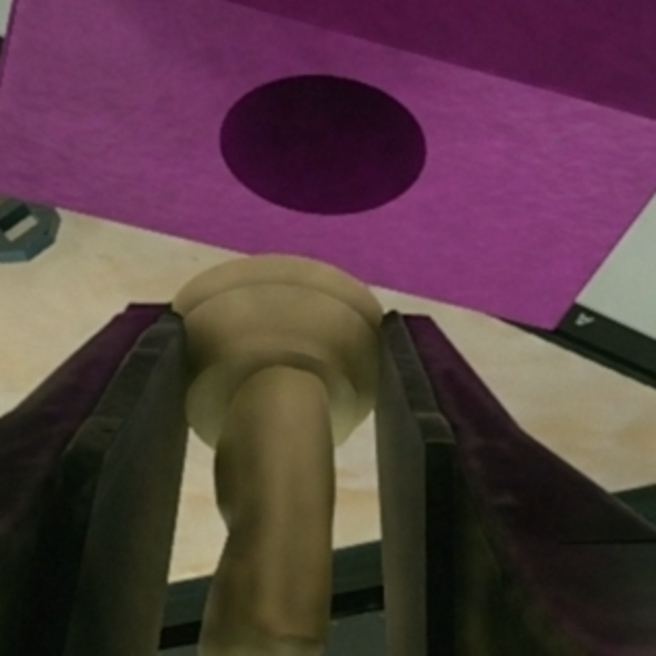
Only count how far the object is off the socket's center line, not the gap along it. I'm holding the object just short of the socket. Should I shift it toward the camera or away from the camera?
I should shift it away from the camera.
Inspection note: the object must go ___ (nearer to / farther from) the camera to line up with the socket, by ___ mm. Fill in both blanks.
Farther from, 2.1 mm
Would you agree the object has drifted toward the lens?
Yes
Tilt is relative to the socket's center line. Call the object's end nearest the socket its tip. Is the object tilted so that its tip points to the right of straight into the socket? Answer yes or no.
no
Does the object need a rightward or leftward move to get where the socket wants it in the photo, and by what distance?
Rightward, 3.0 mm
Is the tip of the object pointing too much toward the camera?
No
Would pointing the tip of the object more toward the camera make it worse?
No
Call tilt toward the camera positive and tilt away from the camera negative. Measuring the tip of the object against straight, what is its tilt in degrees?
-10°
